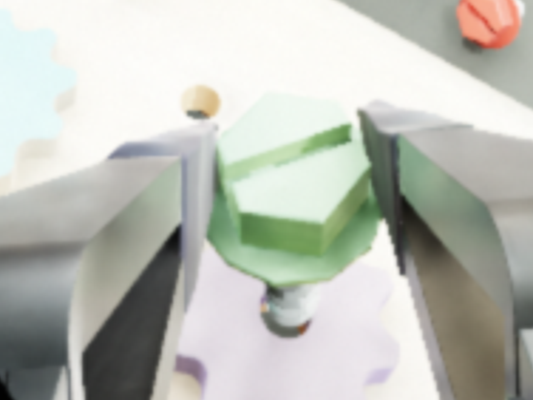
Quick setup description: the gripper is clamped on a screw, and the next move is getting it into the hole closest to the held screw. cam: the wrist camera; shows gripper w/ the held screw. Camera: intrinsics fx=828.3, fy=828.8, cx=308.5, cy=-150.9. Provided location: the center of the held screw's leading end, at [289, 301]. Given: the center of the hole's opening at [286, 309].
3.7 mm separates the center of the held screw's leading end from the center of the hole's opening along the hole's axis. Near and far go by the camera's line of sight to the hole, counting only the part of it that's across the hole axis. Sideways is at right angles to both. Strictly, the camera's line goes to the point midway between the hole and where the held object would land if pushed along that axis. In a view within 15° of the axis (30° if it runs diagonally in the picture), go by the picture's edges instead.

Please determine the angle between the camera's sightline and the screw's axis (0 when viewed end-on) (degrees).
23.4 degrees

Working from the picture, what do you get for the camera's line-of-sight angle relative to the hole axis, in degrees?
25.6 degrees

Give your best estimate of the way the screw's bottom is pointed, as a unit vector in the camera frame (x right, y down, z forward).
[-0.01, 0.79, 0.61]

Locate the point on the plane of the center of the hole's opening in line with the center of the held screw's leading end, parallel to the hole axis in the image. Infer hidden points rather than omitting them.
[286, 309]

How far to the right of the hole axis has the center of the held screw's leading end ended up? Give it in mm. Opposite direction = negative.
0.0

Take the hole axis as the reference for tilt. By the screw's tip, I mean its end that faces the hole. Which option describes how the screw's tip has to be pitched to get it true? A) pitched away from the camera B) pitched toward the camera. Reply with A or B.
B

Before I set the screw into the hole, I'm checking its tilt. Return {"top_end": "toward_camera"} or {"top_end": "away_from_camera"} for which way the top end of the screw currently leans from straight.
{"top_end": "toward_camera"}

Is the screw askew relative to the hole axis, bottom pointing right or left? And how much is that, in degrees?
right, 10.3 degrees

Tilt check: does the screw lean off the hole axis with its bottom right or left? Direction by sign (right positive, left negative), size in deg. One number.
+10.3

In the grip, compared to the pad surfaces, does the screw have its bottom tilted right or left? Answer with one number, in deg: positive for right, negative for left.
-2.2
